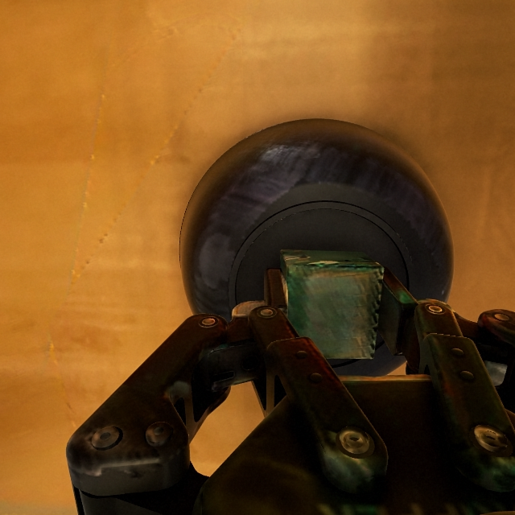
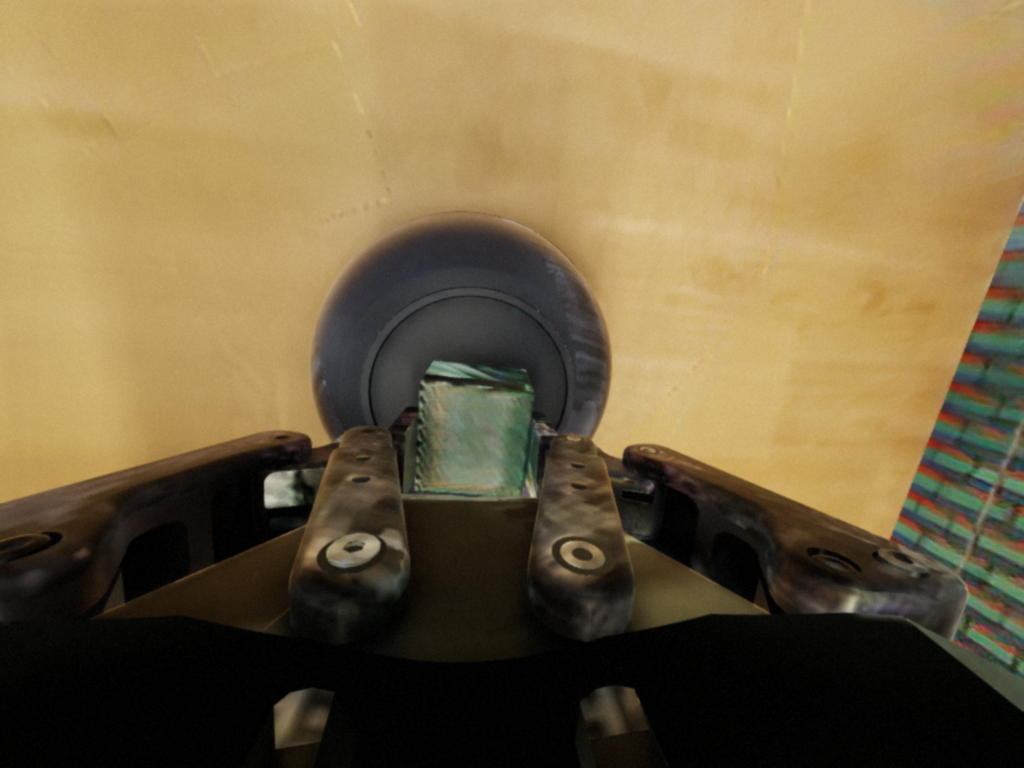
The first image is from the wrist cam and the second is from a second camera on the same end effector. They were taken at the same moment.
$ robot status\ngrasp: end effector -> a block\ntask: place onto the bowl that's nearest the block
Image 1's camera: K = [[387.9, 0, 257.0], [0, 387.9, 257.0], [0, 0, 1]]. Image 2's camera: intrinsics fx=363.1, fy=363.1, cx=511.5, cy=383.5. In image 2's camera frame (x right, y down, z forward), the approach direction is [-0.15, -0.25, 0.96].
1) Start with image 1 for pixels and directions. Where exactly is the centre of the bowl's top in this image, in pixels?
(317, 293)

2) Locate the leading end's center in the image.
(318, 291)

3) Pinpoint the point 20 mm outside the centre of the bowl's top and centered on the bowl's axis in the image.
(321, 309)

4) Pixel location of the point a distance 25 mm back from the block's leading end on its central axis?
(329, 312)

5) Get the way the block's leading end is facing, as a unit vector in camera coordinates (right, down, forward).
[-0.02, -0.26, 0.97]

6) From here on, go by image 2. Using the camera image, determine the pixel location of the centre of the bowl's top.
(474, 394)

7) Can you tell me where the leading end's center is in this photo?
(476, 412)

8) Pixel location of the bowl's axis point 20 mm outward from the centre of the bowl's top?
(477, 408)

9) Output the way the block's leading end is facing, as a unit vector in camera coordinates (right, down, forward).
[-0.07, -0.27, 0.96]

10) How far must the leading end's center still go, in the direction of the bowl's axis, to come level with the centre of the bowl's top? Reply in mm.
9.9 mm

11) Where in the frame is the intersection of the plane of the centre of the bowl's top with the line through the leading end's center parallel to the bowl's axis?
(475, 404)

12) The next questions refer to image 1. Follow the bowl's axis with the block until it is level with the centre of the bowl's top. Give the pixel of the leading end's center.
(317, 284)

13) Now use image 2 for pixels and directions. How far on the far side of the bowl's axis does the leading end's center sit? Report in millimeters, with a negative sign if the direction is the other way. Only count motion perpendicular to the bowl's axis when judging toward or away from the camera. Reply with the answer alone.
4.8

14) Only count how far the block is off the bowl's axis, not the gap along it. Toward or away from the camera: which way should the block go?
Toward the camera

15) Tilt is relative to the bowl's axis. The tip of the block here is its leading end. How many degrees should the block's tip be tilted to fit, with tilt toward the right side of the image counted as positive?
-5°

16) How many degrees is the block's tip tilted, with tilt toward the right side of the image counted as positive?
5°

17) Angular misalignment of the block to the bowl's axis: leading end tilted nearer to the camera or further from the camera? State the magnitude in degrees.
0°

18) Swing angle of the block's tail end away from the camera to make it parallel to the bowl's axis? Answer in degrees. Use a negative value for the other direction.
0

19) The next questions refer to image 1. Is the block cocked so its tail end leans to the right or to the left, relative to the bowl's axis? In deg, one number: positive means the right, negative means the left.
5
